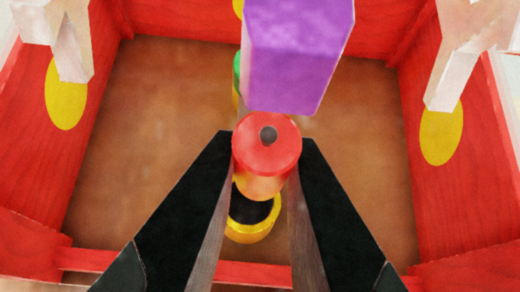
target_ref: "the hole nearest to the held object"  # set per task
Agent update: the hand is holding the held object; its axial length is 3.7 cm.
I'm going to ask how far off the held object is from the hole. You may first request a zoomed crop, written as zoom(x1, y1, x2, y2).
zoom(140, 20, 380, 260)
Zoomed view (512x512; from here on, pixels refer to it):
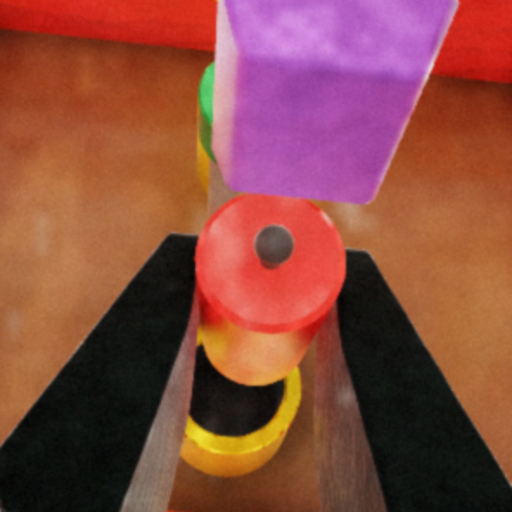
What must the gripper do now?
Tilt the held object's top 8° to the far side, pivoting on its lower end. Move the held object 1.9 mm left and 4.1 mm to the near side. Then push it straight in.
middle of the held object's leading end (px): (254, 333)
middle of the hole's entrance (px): (232, 383)
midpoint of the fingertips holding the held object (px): (263, 274)
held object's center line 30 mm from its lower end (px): (269, 264)
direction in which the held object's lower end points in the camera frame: [-0.05, 0.30, 0.95]
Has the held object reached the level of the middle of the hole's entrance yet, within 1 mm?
no
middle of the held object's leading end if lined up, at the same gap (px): (235, 360)
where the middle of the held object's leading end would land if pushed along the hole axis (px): (249, 358)
